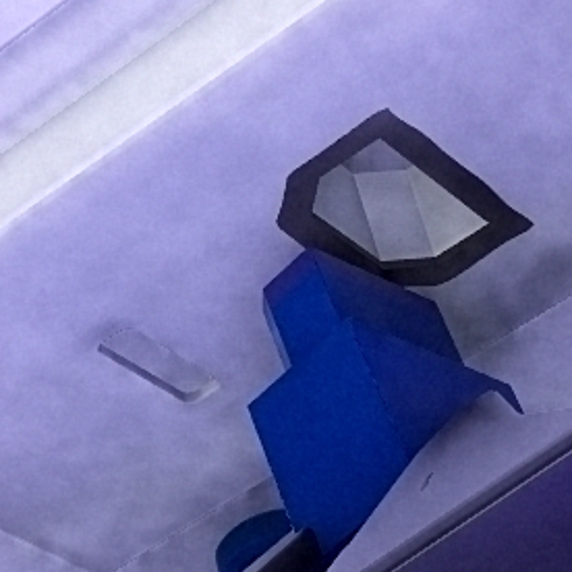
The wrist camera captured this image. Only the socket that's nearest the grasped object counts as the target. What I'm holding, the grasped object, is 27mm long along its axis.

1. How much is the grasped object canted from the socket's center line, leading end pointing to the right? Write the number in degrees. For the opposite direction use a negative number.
-5
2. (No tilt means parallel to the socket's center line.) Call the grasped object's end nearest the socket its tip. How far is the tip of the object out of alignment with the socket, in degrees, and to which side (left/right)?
5 degrees, left
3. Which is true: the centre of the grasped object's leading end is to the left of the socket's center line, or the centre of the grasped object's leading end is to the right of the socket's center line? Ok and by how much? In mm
left, 6.6 mm
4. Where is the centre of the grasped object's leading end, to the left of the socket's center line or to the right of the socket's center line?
left
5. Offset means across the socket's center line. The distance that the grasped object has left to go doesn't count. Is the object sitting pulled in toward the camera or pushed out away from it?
Pushed out away from the camera, 1.9 mm.
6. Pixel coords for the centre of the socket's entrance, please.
x=395, y=214
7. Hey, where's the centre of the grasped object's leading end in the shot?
x=342, y=303
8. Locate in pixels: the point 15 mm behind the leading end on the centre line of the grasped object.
x=400, y=438
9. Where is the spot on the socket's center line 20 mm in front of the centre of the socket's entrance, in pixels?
x=455, y=398
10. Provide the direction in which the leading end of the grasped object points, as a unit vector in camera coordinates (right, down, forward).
[-0.26, -0.71, 0.66]
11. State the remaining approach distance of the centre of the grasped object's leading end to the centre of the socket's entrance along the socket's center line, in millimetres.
6.1 mm
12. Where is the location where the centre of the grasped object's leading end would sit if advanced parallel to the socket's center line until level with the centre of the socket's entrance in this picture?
x=326, y=249
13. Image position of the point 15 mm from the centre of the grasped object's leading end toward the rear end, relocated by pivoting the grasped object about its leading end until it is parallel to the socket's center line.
x=385, y=444
